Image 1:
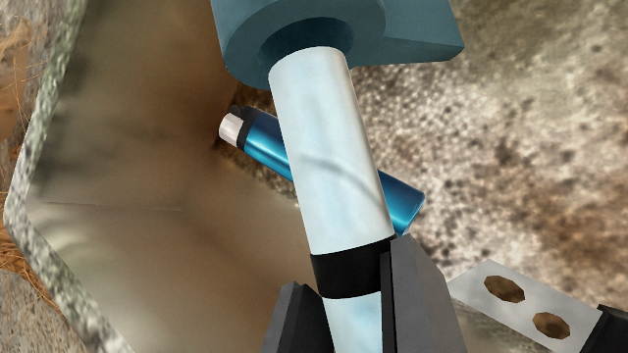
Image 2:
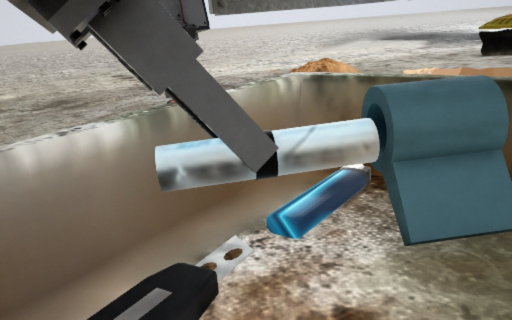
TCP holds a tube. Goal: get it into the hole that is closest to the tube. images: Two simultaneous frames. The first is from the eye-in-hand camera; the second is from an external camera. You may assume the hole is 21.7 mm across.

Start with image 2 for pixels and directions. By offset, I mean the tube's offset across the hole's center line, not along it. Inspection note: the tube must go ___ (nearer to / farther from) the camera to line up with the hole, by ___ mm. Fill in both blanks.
Nearer to, 4 mm
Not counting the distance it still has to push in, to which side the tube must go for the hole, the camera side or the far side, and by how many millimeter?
To the camera side, 4 mm.
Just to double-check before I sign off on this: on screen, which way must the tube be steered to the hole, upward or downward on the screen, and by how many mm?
Upward, 4 mm
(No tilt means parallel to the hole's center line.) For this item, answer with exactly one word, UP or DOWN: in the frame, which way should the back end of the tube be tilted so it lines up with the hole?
UP
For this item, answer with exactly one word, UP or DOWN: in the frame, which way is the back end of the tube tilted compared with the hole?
DOWN
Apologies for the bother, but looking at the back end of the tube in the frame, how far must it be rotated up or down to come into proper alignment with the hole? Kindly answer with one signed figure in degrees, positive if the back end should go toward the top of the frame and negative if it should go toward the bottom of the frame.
+1.7°
